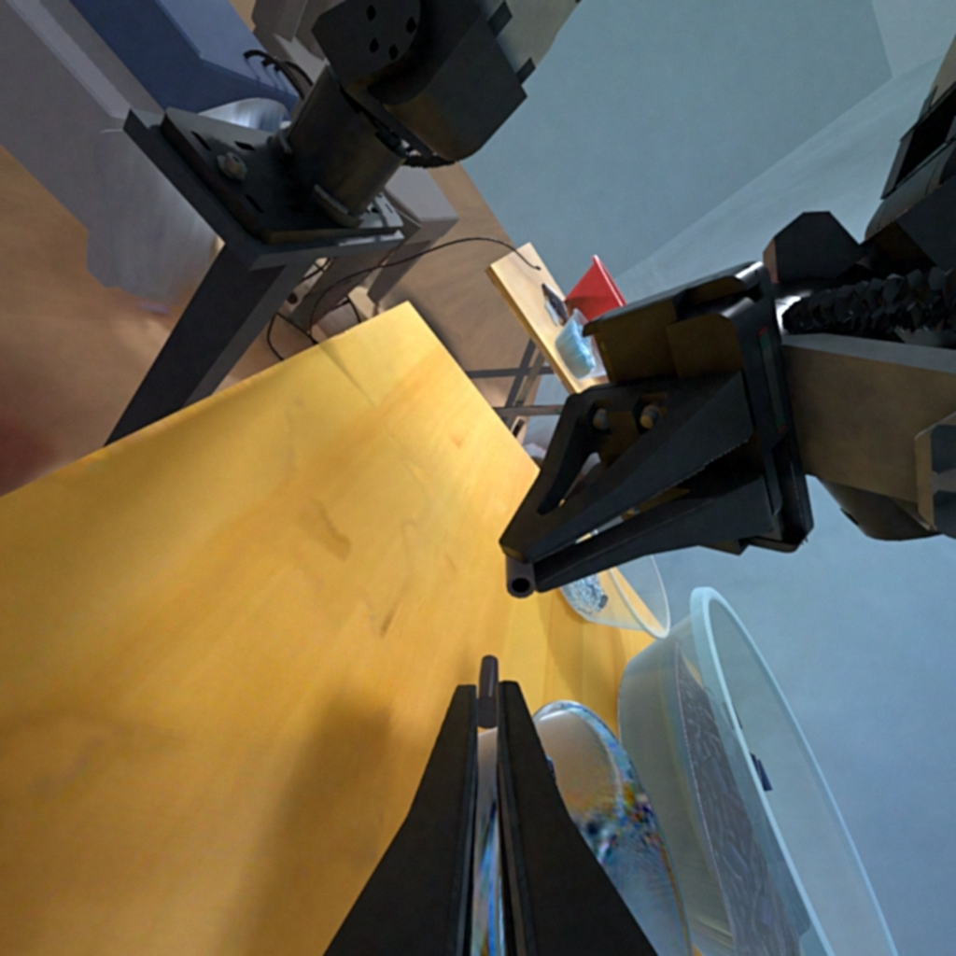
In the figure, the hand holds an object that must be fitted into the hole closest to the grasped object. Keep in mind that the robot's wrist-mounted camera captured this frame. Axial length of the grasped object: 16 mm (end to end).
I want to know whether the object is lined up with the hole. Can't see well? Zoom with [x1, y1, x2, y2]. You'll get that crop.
[380, 540, 630, 790]
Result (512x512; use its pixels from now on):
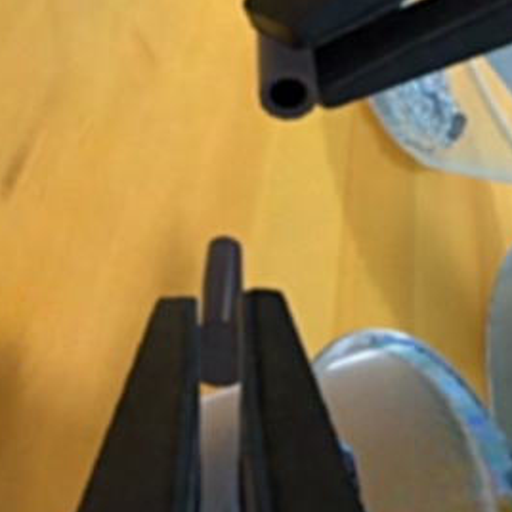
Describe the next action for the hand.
Tilt the object's back end 3 deg nearer to the camera, pivoting on its leading end. Shift the object 8.5 mm to the right and 11.7 mm nearer to the camera. Then push it straight in.
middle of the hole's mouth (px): (288, 96)
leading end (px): (224, 248)
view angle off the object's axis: 49 deg
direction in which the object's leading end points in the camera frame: [0.07, -0.41, 0.91]
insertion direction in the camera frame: [0.06, -0.37, 0.93]
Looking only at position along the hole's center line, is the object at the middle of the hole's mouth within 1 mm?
no
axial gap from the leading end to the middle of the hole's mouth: 15.9 mm
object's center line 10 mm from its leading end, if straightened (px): (221, 316)
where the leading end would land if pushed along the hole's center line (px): (228, 161)
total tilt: 3 deg
